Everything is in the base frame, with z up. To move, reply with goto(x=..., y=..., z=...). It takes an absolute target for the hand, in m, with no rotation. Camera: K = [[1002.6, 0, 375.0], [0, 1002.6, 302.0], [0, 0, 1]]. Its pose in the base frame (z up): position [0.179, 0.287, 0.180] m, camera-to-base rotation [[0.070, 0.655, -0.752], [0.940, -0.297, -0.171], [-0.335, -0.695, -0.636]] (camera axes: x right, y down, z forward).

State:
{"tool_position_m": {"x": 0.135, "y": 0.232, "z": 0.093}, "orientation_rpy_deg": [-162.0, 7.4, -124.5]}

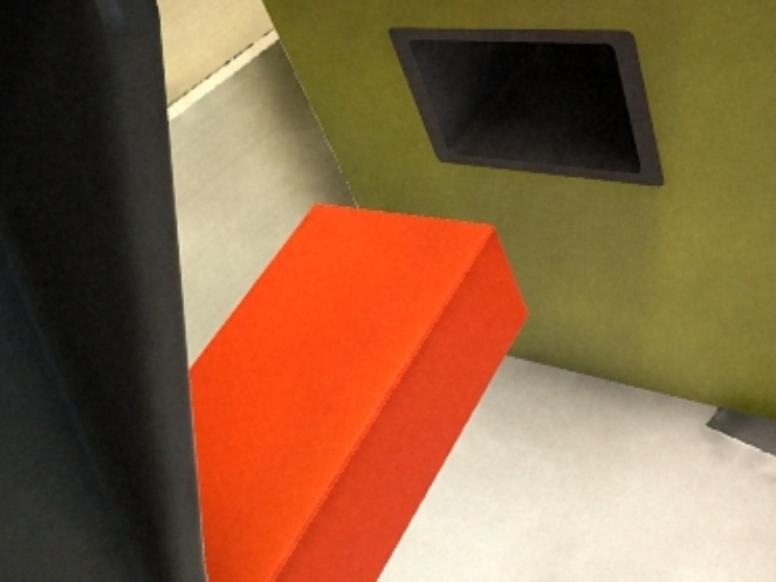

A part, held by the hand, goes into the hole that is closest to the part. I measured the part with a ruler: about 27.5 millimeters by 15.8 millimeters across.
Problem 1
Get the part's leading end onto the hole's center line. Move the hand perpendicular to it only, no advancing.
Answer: goto(x=0.134, y=0.231, z=0.094)
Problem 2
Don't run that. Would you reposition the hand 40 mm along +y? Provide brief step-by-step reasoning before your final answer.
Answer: Now at {"x": 0.135, "y": 0.232, "z": 0.093}
Move by {"x": 0.000, "y": 0.040, "z": 0.000}
x: 0.135 + 0.000 = 0.135
y: 0.232 + 0.040 = 0.272
z: 0.093 + 0.000 = 0.093
Final answer: goto(x=0.135, y=0.272, z=0.093)
